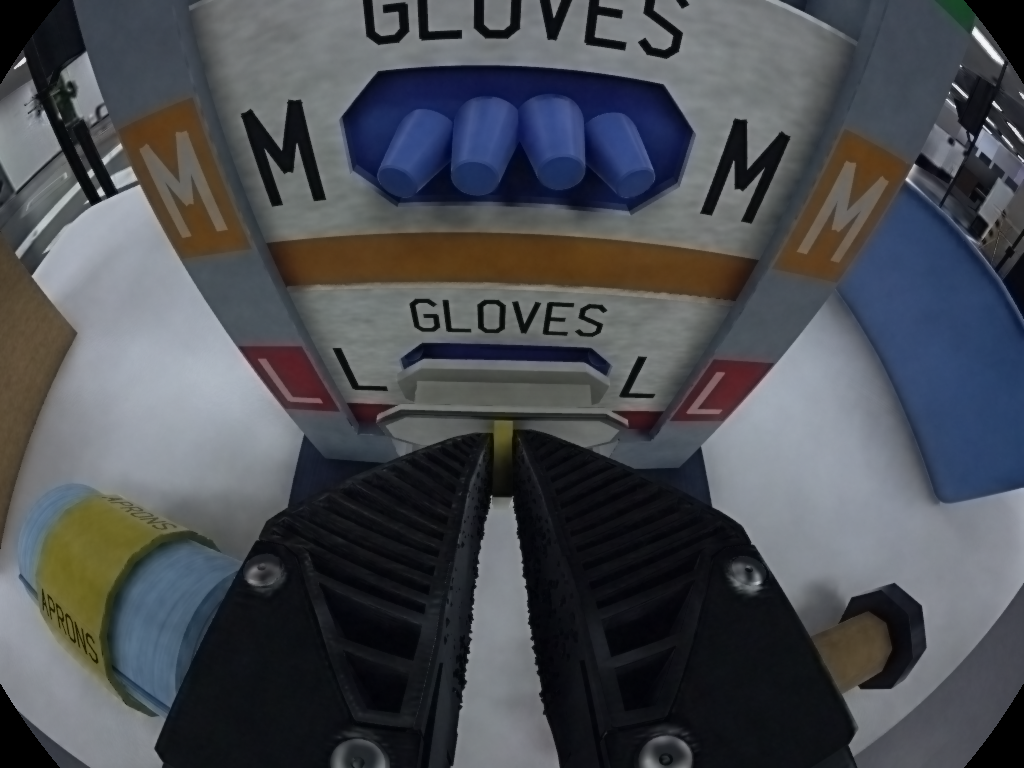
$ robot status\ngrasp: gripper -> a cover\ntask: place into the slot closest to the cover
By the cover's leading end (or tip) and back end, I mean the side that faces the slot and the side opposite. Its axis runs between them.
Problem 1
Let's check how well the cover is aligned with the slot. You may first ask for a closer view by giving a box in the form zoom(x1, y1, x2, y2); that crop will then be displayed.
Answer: zoom(270, 150, 750, 630)
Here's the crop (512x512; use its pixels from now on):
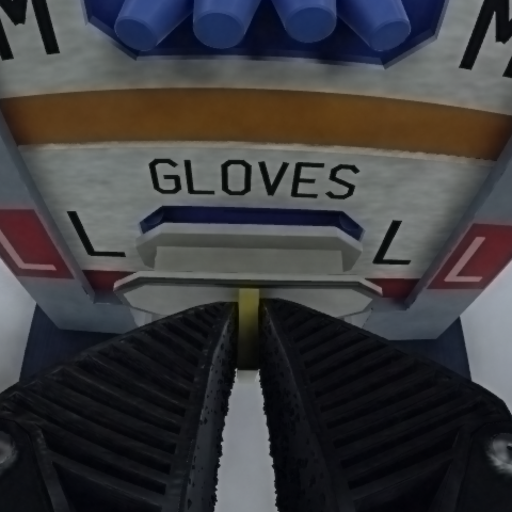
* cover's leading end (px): [248, 249]
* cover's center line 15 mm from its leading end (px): [247, 313]
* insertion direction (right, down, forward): [0.01, -0.84, 0.55]
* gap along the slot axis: 10 mm
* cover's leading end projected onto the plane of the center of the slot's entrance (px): [249, 215]
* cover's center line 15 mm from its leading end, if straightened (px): [247, 309]

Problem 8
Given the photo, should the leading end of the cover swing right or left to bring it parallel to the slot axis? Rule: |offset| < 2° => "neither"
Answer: neither

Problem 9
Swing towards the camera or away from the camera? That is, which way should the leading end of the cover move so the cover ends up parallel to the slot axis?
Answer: away

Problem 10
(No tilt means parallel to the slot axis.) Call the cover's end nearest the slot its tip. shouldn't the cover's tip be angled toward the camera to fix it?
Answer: no

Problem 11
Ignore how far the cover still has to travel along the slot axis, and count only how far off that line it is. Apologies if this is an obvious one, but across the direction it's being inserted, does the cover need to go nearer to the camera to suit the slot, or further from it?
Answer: further

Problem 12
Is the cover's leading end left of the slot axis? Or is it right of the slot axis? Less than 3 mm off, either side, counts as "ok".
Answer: ok
